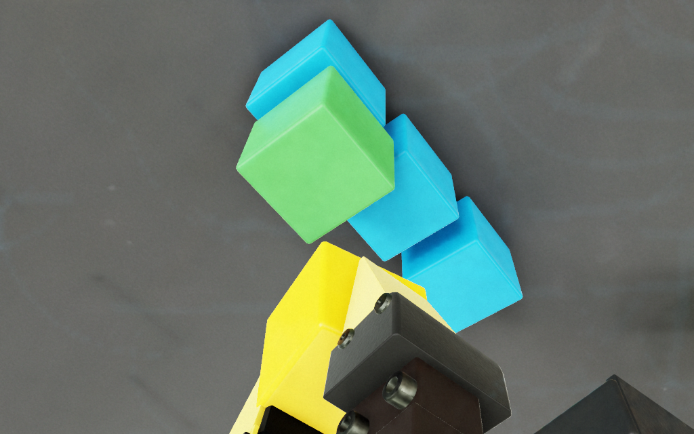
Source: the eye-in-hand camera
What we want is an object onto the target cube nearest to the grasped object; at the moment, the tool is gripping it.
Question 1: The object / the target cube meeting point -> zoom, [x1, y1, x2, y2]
[150, 64, 520, 434]
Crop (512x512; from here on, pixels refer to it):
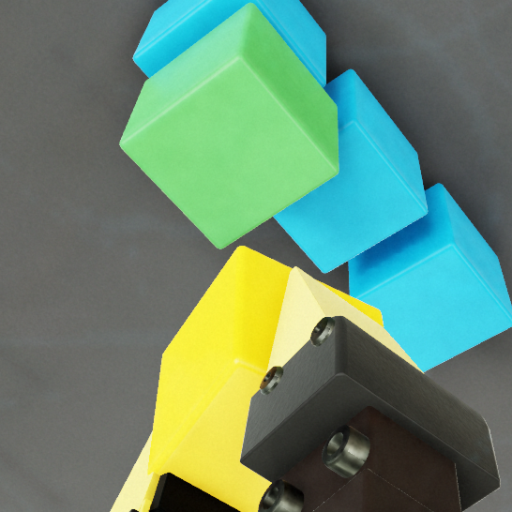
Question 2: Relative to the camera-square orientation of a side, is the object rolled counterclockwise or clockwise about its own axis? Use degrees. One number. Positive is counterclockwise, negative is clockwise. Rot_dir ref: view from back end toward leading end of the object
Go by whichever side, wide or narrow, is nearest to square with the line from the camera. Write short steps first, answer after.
Across its leading end, its midline runs from (198, 299) to (338, 362)
Square to the camera, that would run from (188, 333) to (351, 330)
So it's rolled about 31° clockwise
Answer: -31
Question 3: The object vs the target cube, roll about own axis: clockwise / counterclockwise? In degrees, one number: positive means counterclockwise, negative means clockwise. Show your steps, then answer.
Across its leading end, its midline runs from (198, 299) to (338, 362)
Matched to the target cube, that would run from (218, 281) to (318, 378)
So it's rolled about 22° counterclockwise
Answer: 22
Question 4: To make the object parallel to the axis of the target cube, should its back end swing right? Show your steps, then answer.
Leading end at (270, 331)
10 mm back along its center line: (270, 369)
If it were straight, that would be at (267, 367)
The difference has a component of 3.5 px right
At about 5.7 px/mm, that's 3.5 / 5.7 = 0.6 mm
Its back end leans asin(0.6 / 10) = 3° that way, so its leading end points left
Answer: No
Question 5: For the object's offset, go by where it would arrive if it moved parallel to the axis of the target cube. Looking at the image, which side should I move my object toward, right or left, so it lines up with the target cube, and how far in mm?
Right, 13.2 mm
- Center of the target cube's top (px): (338, 201)
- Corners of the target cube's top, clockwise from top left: (245, 189), (355, 117), (431, 214), (323, 277)
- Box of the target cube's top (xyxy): [245, 117, 431, 277]
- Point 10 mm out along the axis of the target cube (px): (339, 225)
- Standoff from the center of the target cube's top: 47.7 mm
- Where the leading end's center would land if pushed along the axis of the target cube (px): (280, 200)
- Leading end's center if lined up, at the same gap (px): (342, 334)
